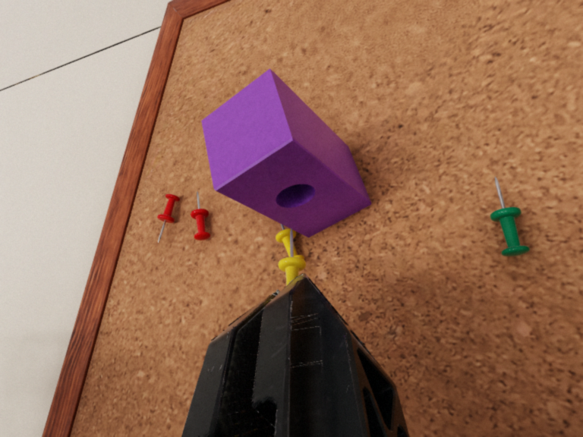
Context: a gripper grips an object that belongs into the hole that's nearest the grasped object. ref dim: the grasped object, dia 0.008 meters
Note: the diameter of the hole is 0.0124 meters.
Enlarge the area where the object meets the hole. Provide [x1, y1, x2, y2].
[220, 160, 350, 290]
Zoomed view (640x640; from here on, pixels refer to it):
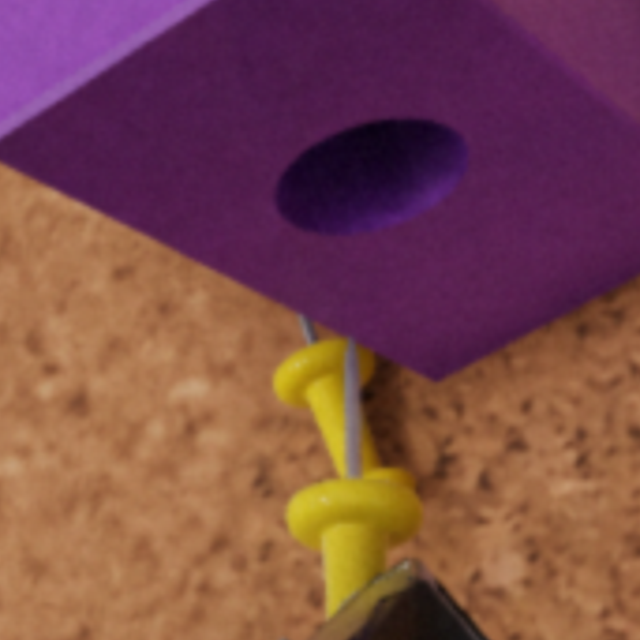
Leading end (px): (351, 335)
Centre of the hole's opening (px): (372, 178)
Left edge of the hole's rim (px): (276, 206)
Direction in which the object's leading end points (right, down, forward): [-0.02, -0.86, 0.51]
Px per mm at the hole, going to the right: 16.1

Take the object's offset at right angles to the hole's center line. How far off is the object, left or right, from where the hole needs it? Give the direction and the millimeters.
4.0 mm left

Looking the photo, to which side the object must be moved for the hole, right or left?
Right

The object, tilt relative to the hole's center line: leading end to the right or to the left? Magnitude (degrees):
Right, 13 deg

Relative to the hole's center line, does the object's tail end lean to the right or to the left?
Left

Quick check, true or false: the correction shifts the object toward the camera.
True
